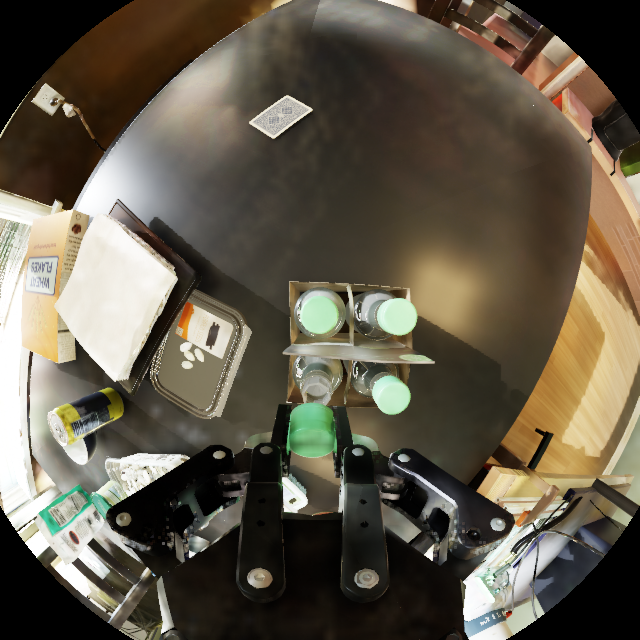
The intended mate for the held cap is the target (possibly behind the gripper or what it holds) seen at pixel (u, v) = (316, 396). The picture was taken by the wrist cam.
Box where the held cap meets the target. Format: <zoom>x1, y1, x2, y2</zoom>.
<zoom>270, 350, 390, 470</zoom>
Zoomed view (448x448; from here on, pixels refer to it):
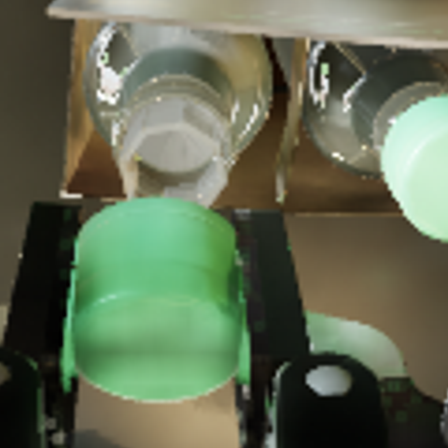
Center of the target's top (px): (173, 172)
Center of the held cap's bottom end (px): (158, 256)
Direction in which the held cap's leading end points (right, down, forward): [0.00, -0.41, 0.91]
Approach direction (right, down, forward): [0.00, -0.04, 1.00]
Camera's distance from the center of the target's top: 18.0 cm
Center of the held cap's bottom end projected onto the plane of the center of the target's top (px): (165, 171)
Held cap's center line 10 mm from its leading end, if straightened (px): (156, 286)
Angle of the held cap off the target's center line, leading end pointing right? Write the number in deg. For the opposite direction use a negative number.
-2
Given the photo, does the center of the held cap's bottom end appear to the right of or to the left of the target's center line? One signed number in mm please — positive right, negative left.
-2
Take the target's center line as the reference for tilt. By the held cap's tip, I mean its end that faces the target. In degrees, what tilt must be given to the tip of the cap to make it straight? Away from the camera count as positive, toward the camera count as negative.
+22°
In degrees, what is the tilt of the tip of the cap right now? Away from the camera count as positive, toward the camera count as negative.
-22°
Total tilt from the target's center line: 22°
